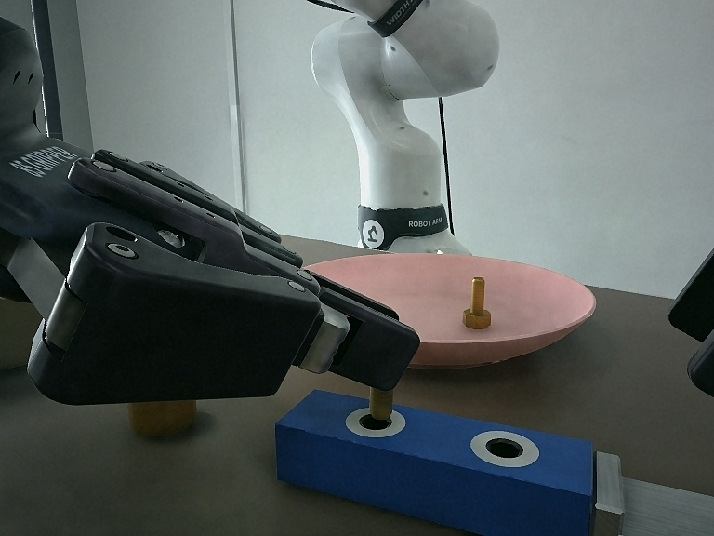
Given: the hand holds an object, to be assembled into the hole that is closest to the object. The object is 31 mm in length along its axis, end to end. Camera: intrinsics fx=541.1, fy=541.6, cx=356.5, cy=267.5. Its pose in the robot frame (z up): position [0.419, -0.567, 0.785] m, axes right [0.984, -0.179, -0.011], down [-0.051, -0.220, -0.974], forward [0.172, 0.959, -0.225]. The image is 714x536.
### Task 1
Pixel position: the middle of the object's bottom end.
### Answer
[380, 415]
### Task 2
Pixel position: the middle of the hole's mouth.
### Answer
[375, 421]
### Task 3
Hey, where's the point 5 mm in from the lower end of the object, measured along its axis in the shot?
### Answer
[381, 403]
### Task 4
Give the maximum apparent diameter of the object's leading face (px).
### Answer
21 px
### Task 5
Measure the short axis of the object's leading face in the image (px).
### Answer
12 px
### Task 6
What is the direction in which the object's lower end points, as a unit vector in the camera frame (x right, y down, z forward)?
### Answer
[-0.03, 0.96, 0.29]
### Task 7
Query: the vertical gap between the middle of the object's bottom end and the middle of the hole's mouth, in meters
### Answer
0.0020 m
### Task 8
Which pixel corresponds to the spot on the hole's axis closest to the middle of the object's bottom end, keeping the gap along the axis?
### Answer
[375, 416]
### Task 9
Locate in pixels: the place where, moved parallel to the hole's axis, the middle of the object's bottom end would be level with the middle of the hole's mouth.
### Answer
[380, 421]
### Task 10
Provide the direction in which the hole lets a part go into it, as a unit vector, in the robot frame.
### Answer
[0.00, 0.00, -1.00]
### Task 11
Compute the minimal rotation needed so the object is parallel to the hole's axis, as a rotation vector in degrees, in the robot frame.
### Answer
[-4, -1, 0]
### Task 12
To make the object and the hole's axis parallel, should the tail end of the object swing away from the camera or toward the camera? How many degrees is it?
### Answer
Away, 4°
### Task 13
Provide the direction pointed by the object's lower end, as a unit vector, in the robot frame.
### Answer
[-0.03, 0.08, -1.00]
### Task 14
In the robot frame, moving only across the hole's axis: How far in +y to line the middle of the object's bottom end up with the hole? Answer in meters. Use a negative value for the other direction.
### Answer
0.0000
